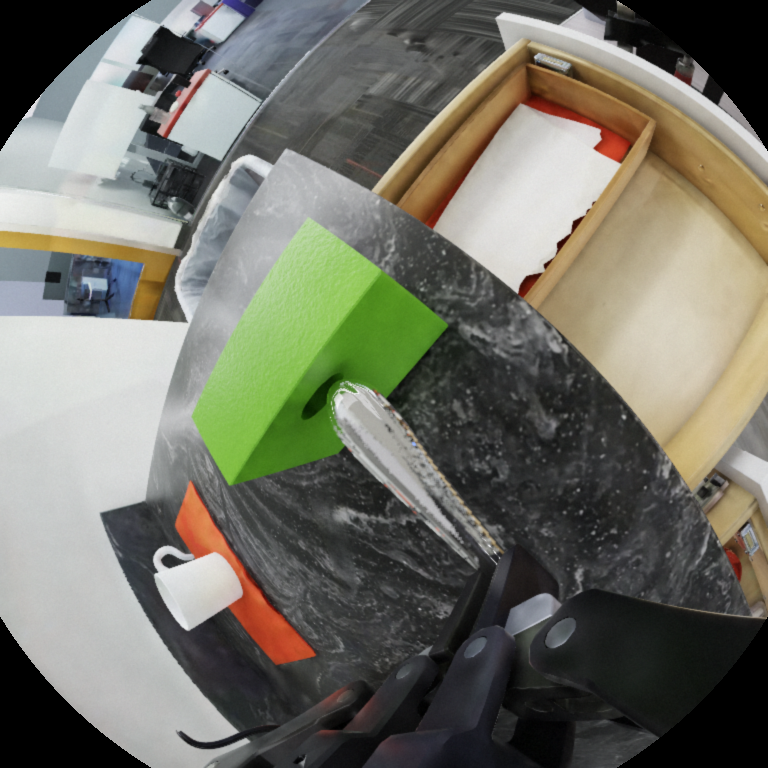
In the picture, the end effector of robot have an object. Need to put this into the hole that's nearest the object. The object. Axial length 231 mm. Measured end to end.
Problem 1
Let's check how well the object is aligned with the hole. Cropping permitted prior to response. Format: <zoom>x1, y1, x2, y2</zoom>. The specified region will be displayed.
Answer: <zoom>250, 270, 580, 600</zoom>
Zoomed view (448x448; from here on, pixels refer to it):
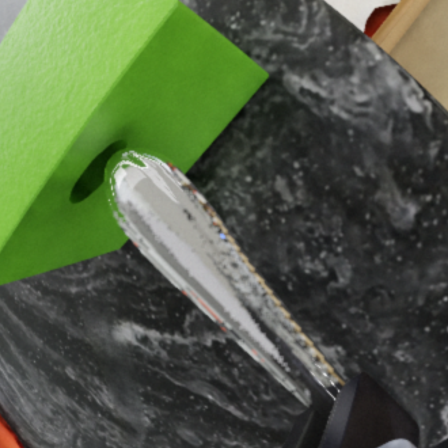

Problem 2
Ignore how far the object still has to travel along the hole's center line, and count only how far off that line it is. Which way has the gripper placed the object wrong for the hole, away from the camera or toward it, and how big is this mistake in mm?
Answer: Toward the camera, 7.1 mm.

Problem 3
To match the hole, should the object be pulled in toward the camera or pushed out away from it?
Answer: Pushed out

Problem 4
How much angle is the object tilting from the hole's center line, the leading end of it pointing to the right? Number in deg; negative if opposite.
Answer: 0

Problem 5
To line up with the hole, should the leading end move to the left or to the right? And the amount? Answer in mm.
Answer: 5.8 mm left

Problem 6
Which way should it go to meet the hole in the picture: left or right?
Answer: Left
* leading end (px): [113, 157]
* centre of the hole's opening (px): [97, 172]
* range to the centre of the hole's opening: 11.6 cm
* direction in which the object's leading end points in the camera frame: [-0.66, -0.68, 0.34]
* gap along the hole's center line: 2.8 mm
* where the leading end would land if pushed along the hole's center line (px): [106, 149]
